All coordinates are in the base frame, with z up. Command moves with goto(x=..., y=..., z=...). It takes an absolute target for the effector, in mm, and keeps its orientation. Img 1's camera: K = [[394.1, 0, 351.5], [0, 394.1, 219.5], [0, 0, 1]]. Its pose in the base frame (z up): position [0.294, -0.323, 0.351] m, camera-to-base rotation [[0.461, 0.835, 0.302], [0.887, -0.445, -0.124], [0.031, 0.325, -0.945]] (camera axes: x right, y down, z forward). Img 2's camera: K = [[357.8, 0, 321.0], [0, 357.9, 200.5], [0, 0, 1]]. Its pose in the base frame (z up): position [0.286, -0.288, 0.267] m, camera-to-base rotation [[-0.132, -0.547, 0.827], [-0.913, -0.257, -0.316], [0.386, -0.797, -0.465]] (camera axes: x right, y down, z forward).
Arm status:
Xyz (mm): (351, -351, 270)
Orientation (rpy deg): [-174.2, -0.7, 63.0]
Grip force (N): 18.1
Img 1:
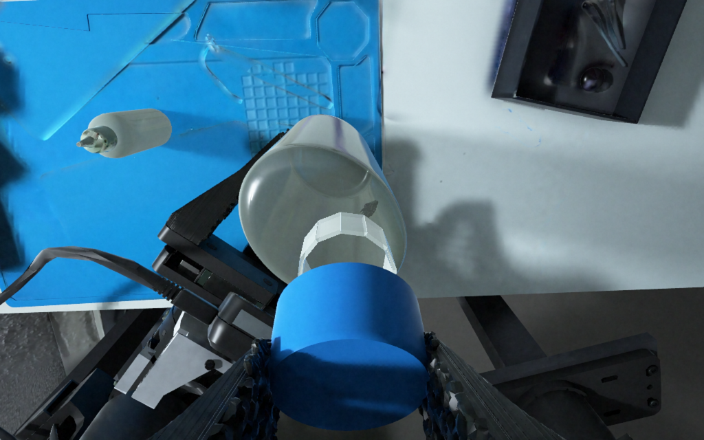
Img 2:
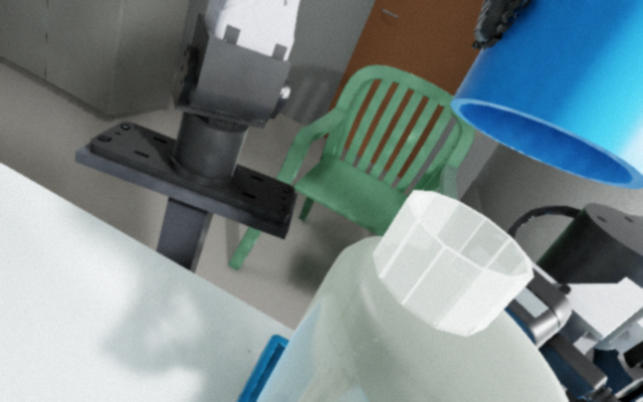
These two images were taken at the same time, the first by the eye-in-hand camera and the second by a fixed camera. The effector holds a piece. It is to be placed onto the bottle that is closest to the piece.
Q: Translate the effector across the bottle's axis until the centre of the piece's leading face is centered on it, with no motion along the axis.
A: goto(x=351, y=-351, z=270)
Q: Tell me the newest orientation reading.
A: [-174.2, -0.7, 63.0]
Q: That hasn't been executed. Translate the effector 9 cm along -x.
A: goto(x=261, y=-351, z=270)
